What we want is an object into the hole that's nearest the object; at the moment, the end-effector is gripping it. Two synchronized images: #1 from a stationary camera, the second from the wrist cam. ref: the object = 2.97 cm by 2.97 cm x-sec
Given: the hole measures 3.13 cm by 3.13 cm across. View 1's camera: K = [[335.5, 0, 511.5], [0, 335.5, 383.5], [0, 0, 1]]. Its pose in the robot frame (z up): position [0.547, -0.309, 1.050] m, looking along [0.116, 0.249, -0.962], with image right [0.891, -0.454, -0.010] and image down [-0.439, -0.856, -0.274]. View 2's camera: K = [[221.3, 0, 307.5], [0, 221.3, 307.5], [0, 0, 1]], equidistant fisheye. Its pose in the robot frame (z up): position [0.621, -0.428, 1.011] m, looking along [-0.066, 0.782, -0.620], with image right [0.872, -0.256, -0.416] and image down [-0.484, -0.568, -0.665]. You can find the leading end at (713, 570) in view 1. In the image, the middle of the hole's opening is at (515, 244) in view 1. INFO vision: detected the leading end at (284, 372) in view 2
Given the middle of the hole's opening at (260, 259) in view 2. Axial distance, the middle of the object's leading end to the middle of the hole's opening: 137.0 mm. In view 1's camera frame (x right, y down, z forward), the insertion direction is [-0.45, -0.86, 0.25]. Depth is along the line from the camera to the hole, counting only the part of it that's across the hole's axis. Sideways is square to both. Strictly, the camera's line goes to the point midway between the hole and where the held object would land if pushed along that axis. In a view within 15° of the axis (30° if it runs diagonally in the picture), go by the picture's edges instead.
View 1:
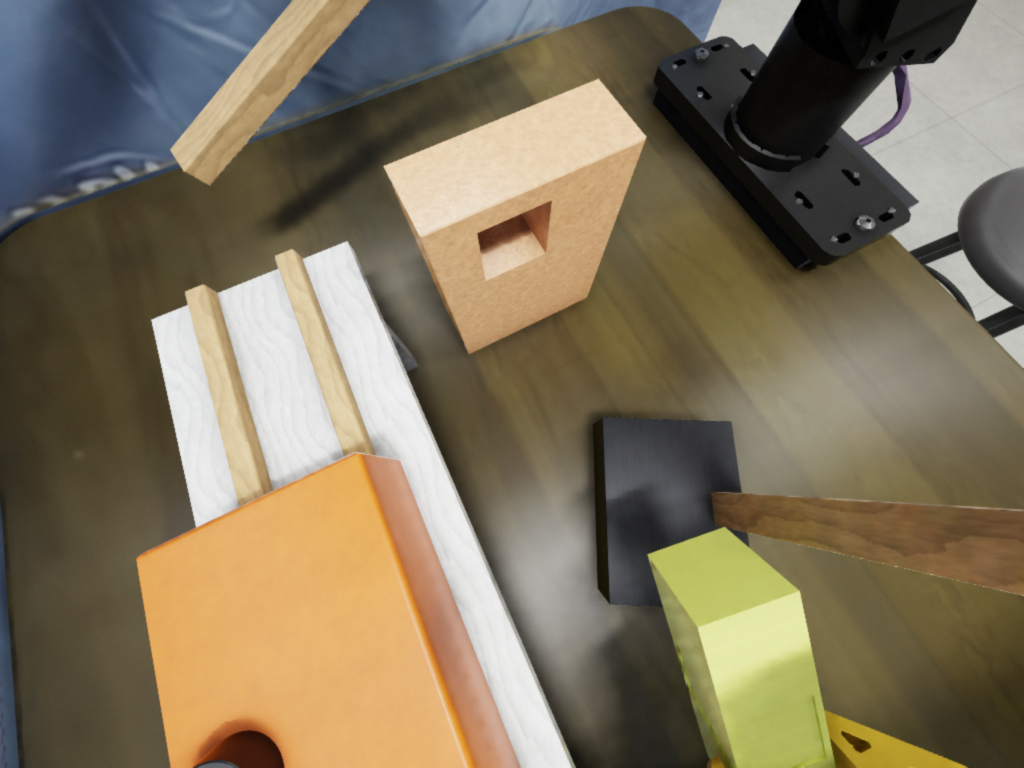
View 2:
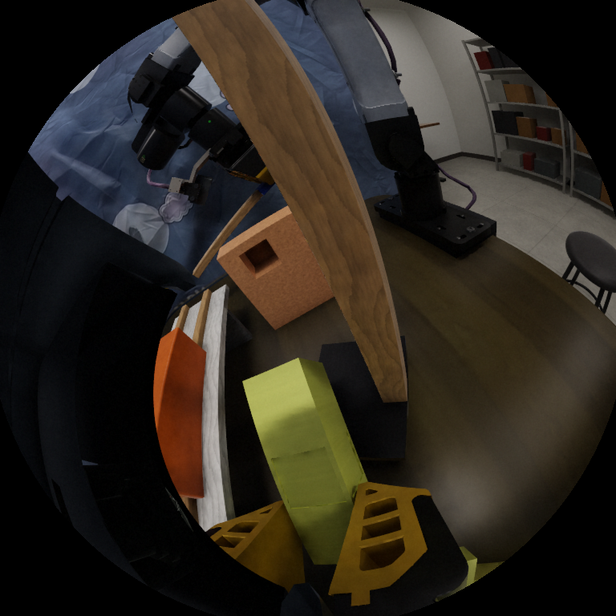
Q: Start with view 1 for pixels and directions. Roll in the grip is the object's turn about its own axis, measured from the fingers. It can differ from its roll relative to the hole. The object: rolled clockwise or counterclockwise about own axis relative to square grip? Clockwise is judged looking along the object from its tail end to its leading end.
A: Counterclockwise

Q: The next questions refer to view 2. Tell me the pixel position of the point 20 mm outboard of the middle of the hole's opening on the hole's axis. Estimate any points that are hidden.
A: (262, 268)

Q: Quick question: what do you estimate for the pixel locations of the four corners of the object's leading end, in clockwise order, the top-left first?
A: (242, 381), (298, 357), (322, 362), (275, 382)

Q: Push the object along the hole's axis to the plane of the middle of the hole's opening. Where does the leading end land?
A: (260, 259)

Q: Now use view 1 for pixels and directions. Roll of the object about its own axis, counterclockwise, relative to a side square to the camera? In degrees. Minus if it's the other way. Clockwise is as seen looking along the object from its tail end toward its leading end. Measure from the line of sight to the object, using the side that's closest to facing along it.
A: -24.5

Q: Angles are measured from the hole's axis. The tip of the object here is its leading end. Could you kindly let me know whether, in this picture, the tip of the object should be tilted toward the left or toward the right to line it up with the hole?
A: The tip should be tilted toward the left.

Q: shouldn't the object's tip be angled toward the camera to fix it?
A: no

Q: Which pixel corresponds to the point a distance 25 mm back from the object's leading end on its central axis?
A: (729, 632)

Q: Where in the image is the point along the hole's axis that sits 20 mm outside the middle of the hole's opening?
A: (538, 281)

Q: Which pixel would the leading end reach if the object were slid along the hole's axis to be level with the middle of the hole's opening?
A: (515, 244)

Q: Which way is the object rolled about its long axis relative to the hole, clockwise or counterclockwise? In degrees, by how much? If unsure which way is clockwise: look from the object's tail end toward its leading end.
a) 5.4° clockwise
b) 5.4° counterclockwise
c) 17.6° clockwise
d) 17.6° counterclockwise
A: b

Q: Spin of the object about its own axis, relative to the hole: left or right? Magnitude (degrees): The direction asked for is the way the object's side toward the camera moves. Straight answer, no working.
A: Left, 5.4°

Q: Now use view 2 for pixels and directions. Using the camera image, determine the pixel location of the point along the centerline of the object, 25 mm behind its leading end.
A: (301, 421)
